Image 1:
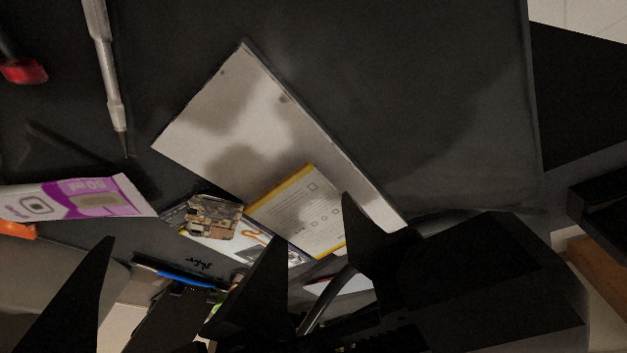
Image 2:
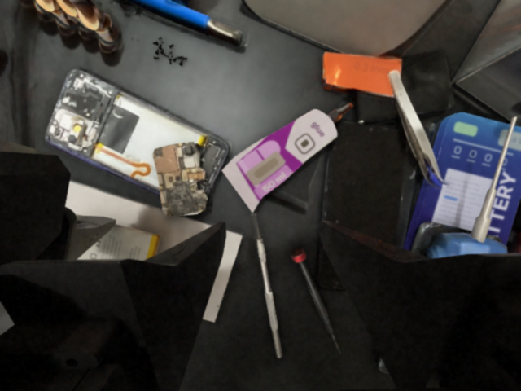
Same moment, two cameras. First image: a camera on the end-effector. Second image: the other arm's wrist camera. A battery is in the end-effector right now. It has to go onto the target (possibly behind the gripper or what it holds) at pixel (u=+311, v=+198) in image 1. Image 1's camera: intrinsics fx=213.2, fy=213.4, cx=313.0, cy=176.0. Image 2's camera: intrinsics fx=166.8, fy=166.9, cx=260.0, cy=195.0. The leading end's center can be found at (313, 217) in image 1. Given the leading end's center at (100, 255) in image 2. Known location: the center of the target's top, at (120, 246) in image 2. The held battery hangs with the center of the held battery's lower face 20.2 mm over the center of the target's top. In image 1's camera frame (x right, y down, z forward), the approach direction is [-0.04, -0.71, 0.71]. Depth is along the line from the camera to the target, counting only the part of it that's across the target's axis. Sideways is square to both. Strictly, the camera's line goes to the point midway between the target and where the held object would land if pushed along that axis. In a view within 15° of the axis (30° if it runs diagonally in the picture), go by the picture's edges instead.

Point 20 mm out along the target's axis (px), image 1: (312, 217)
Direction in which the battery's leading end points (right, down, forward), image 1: [-0.06, -0.61, 0.79]
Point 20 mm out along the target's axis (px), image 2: (101, 254)
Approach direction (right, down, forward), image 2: [-0.02, -0.04, 1.00]
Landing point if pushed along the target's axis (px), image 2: (119, 247)
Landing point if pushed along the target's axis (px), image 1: (312, 197)

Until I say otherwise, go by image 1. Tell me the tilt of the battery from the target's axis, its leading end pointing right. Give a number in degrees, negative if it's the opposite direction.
-1

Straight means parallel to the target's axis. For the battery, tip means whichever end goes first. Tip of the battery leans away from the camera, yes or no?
Yes

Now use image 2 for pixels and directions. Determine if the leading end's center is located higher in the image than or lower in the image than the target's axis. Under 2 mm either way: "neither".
neither
